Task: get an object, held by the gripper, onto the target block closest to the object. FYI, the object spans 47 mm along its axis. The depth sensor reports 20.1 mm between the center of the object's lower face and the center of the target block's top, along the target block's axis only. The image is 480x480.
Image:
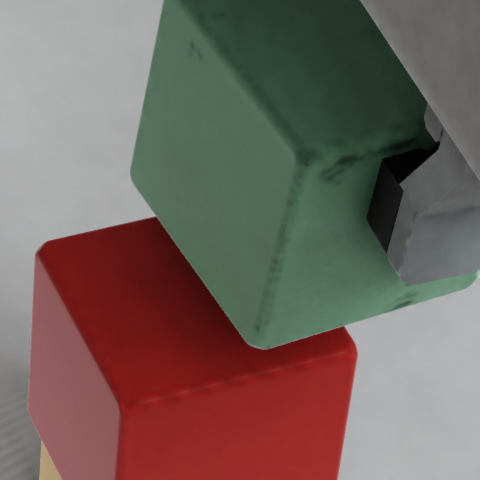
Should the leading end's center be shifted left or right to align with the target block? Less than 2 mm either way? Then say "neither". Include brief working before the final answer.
Leading end at (299, 233), target block at (194, 293)
Gap along the axis ≈ 20.1 mm
Pushed straight on, it lands at (288, 313)
Its miss has a component of 95.8 px right
Scale that way ≈ 5.4 px/mm
Offset = 95.8 / 5.4 = 17.7 mm
So: left
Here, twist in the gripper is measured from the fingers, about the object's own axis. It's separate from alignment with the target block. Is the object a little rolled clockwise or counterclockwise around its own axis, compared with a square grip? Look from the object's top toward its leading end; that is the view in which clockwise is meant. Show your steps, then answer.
Across its leading end, its midline runs from (186, 265) to (408, 202)
Square in the fingers, that would run from (180, 254) to (415, 212)
So it's rolled about 7° counterclockwise
So: counterclockwise
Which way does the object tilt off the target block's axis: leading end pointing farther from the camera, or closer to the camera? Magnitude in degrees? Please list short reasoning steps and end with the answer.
If it were straight, the object would be seen about 48° from end-on
It's seen about 47° from end-on
Its top leans 48 - 47 = 1° closer to the camera, so its leading end points farther from the camera
So: 1° farther
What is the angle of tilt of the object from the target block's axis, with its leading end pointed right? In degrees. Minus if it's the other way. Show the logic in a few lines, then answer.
Leading end at (299, 233)
30 mm back along its center line: (332, 110)
If it were straight, that would be at (317, 104)
The difference has a component of 15.6 px right
At about 5.82 px/mm, that's 15.6 / 5.82 = 2.7 mm
Its top leans asin(2.7 / 30) = 5° that way, so its leading end points left
So: -5
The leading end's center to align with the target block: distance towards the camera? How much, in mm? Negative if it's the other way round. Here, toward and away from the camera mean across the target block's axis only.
-2.5
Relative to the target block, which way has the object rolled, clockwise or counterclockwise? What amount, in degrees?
6° counterclockwise
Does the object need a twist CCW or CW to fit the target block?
It needs a 6° twist CW.
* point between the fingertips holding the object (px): (346, 134)
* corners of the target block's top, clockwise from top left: (31, 240), (259, 188), (363, 348), (124, 408)
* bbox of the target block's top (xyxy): [31, 188, 363, 408]
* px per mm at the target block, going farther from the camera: 3.7
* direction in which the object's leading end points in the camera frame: [-0.14, 0.69, 0.71]
